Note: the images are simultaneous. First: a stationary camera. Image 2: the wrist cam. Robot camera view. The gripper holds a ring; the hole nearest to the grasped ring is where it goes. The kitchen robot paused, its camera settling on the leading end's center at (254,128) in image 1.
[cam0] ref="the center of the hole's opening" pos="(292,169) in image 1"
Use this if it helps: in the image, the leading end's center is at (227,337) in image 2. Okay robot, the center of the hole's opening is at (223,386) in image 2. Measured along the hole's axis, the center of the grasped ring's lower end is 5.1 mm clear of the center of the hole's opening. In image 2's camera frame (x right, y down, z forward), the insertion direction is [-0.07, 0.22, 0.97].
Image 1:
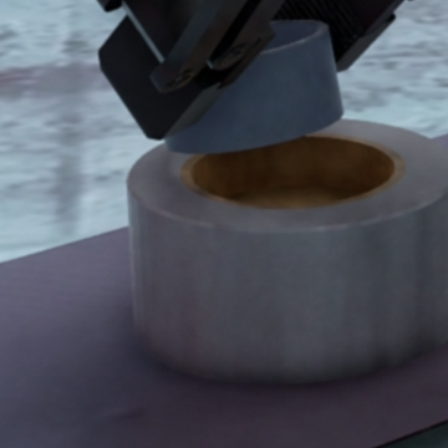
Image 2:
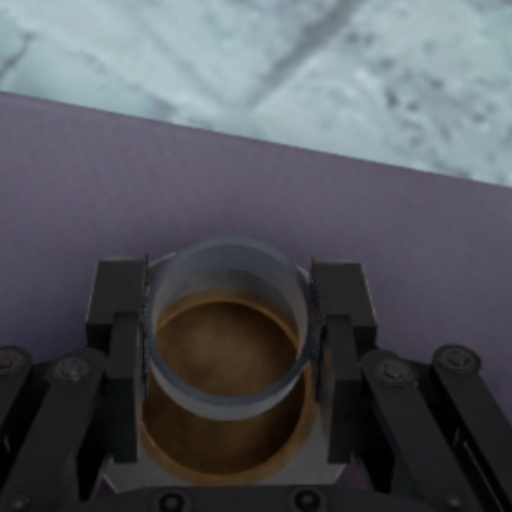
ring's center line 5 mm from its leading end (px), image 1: (248,98)
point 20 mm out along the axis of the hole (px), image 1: (288,50)
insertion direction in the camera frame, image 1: [0.03, 0.94, 0.34]
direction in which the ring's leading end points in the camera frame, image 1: [0.18, 0.96, 0.22]
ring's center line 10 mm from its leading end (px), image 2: (229,324)
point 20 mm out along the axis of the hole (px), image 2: (228,386)
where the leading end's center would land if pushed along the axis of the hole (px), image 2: (225,339)
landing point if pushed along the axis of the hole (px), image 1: (255,157)

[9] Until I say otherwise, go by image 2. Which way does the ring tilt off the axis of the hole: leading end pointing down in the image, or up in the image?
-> down

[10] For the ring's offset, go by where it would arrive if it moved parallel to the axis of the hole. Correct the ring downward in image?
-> Yes

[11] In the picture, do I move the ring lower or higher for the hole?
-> Move it lower in the picture.

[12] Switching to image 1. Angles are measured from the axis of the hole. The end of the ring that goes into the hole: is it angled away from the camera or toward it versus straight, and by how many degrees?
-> Toward the camera, 7°
